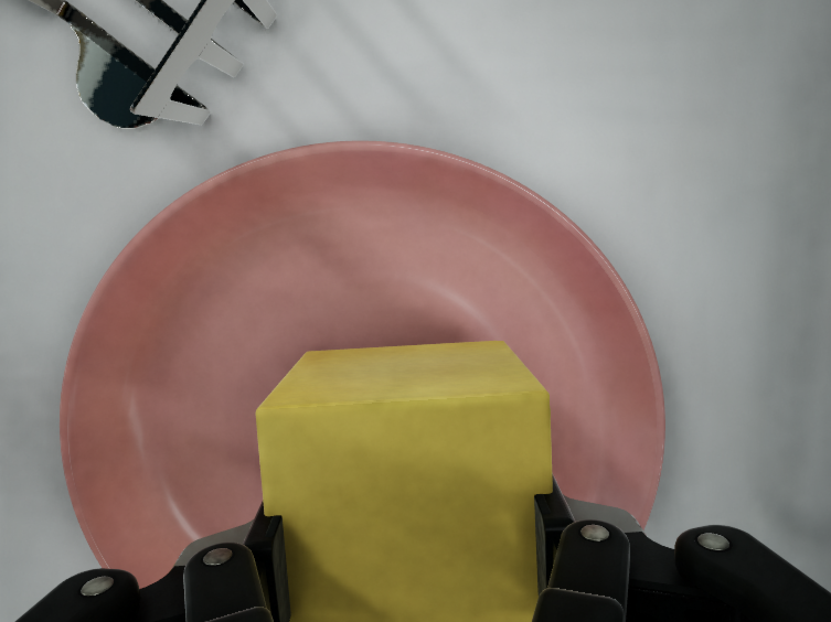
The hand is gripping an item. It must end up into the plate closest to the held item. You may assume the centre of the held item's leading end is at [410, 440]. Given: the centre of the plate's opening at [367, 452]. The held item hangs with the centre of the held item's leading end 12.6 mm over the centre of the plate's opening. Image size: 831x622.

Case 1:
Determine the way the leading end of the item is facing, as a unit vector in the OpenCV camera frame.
[-0.02, -0.11, 0.99]
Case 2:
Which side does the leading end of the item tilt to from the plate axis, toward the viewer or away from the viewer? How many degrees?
5° away
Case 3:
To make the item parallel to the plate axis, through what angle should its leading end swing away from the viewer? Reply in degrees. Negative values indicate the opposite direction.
-5
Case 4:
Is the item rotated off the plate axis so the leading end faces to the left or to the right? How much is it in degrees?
1° right
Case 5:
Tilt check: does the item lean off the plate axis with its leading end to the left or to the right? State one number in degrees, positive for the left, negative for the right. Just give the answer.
-1
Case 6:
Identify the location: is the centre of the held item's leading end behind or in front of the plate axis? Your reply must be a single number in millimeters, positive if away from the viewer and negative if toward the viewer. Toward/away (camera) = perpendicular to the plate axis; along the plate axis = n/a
-10.3
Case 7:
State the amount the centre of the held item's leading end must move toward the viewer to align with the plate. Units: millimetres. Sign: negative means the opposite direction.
-10.3
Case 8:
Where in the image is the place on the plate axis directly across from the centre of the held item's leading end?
[364, 469]
